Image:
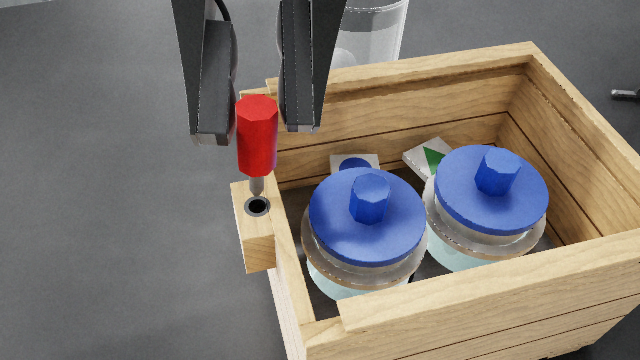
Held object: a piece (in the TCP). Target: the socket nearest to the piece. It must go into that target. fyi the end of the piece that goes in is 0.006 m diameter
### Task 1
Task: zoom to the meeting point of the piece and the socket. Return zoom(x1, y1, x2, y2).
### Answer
zoom(210, 130, 310, 230)
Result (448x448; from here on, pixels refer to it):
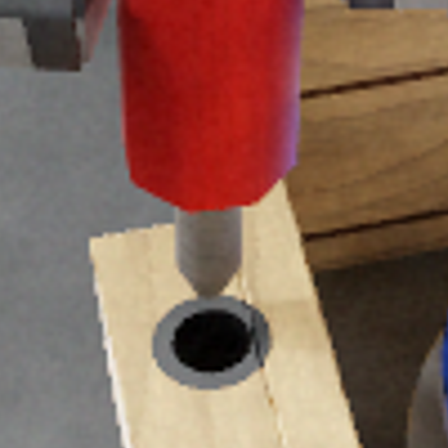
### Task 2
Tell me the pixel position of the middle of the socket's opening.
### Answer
(211, 341)
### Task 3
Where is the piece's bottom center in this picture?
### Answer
(208, 287)
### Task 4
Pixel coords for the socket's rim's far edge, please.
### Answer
(208, 310)
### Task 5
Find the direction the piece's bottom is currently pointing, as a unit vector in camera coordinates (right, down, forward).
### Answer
[-0.10, 0.67, 0.74]
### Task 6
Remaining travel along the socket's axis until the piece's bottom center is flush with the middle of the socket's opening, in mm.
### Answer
3.1 mm
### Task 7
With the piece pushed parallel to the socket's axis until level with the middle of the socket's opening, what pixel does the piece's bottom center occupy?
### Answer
(211, 309)
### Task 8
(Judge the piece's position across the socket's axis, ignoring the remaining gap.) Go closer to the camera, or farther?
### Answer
Closer.
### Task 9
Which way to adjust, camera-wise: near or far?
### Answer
Near.
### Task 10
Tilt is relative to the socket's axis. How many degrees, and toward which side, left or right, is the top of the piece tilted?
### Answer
4 degrees, right
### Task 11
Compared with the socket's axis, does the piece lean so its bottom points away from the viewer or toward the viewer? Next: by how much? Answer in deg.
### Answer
1 deg toward
